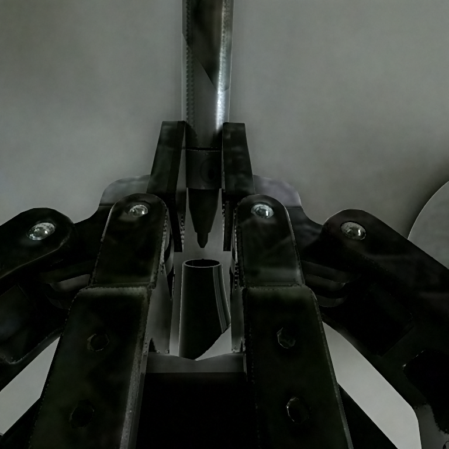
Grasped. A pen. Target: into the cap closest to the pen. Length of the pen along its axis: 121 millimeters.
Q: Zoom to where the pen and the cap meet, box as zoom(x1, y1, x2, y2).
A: zoom(130, 160, 270, 300)
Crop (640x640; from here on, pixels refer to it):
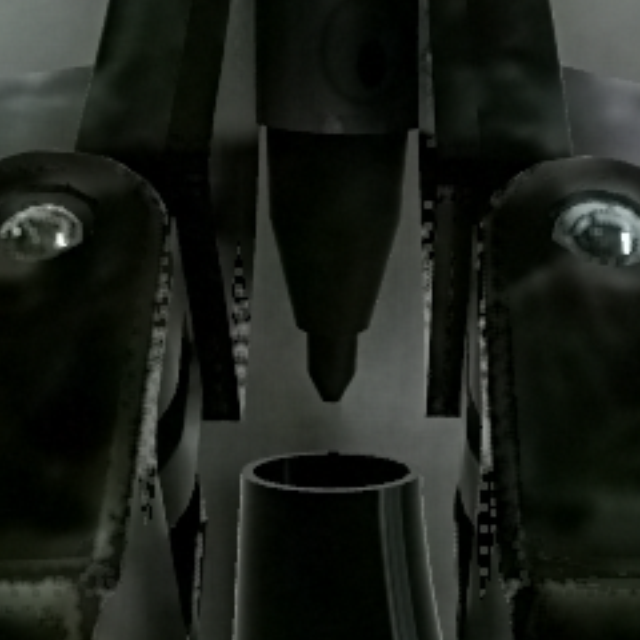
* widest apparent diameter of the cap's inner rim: 157 px
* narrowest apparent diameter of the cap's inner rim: 34 px
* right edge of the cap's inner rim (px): (410, 470)
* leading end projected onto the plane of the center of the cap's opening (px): (330, 490)
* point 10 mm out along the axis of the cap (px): (332, 356)
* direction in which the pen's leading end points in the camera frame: [-0.04, 0.95, 0.31]
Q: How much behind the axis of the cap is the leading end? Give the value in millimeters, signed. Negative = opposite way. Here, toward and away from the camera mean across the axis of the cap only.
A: -7
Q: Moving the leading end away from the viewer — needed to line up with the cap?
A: yes
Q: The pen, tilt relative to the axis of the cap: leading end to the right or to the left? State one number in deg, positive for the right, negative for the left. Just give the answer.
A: -1
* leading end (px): (331, 402)
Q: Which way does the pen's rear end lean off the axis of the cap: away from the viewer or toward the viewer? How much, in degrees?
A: toward, 13°
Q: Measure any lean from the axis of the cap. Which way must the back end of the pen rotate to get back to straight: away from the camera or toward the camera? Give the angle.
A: Away from the camera, 13°
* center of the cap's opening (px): (331, 470)
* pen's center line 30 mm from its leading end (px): (339, 30)
